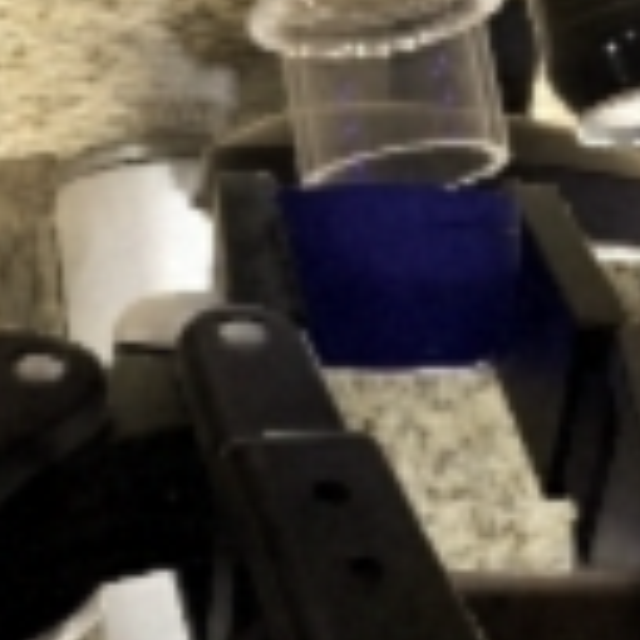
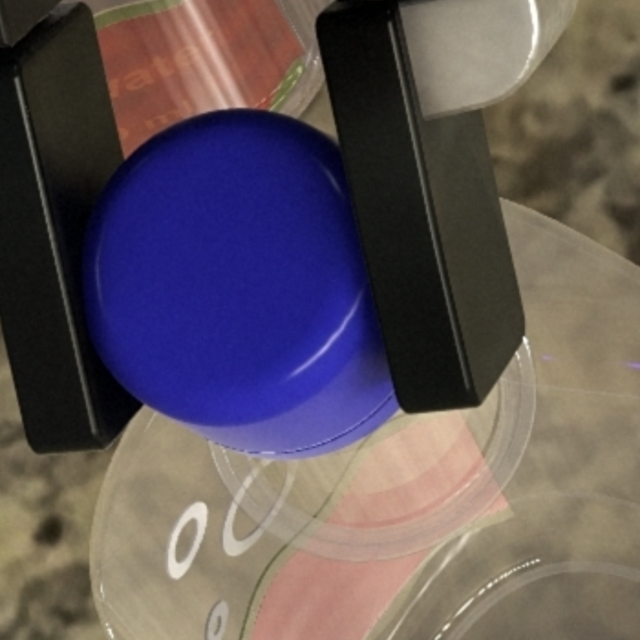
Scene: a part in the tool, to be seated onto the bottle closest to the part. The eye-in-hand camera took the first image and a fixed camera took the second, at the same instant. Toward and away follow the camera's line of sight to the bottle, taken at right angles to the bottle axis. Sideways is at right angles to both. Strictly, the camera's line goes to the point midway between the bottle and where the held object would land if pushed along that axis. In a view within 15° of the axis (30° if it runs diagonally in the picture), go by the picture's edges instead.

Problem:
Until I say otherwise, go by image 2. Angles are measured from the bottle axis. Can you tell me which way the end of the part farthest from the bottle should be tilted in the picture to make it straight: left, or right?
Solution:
Right
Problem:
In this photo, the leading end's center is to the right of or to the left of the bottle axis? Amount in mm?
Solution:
Left, 1 mm
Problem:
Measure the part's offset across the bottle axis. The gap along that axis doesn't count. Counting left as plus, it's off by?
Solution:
1 mm
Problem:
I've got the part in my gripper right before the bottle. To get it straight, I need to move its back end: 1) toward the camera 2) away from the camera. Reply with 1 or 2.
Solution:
2
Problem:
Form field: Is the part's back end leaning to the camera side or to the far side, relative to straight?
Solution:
The back end leans 4° to the camera side.
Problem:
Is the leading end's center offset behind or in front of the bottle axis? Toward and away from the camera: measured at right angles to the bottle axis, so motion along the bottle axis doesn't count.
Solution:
Behind
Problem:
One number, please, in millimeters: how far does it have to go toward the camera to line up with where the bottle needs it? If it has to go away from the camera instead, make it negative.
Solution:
+3 mm
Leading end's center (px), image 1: [392, 197]
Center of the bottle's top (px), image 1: [406, 173]
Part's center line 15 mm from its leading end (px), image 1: [390, 326]
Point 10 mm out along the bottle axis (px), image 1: [419, 255]
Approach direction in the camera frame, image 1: [-0.12, -0.98, 0.16]
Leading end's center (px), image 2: [293, 299]
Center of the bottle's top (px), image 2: [326, 326]
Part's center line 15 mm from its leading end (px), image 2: [236, 270]
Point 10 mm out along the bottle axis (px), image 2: [305, 288]
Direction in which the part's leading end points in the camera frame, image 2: [0.42, 0.16, 0.89]
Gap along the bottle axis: 3 mm
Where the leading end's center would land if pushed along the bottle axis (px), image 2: [300, 311]
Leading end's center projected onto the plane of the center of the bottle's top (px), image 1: [388, 171]
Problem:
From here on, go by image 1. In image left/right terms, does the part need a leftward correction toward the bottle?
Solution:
No
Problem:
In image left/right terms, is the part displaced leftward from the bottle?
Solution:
Yes
